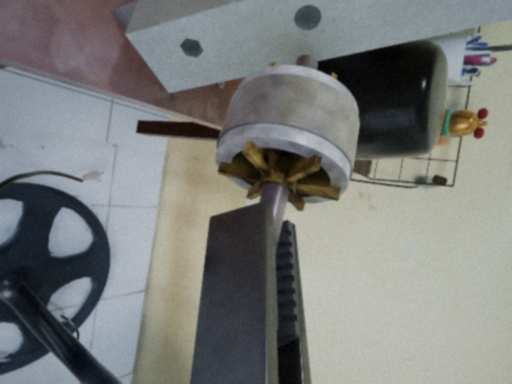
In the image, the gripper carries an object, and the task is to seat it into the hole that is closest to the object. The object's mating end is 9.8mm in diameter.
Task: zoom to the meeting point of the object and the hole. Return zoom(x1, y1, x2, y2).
zoom(230, 0, 380, 150)
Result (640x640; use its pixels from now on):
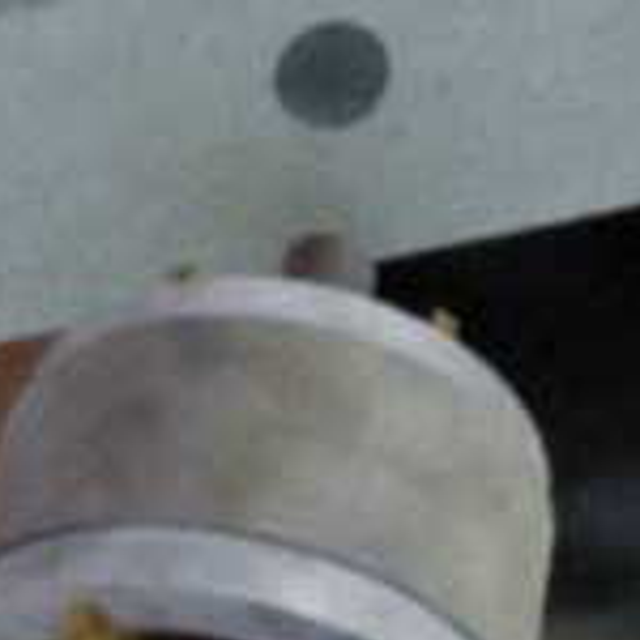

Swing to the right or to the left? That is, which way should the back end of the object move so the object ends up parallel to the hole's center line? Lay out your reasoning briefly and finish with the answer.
Leading end at (327, 270)
30 mm back along its center line: (271, 503)
If it were straight, that would be at (329, 491)
The difference has a component of 59.1 px to the left
At about 10.63 px/mm, that's 59.1 / 10.63 = 5.6 mm
Its back end leans asin(5.6 / 30) = 11° that way, so its leading end points to the right
Answer: right

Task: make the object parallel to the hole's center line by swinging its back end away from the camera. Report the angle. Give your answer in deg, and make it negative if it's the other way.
-4

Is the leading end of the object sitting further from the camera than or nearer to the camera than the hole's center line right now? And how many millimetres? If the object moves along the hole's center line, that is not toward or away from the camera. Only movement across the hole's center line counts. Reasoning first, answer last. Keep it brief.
Leading end at (327, 270), hole at (331, 77)
Gap along the axis ≈ 29.2 mm
Pushed straight in, it lands at (326, 94)
Its miss has a component of 16.2 px further from the camera
Scale that way ≈ 8.27 px/mm
Offset = 16.2 / 8.27 = 2.0 mm
Answer: 2.0 mm further

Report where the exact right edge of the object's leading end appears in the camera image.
(375, 273)

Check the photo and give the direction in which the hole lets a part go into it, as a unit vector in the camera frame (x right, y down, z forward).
[0.07, -0.88, 0.47]

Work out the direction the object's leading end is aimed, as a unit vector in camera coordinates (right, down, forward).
[0.24, -0.89, 0.38]

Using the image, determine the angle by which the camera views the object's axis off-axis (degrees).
45

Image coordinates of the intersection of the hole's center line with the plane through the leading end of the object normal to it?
(334, 254)
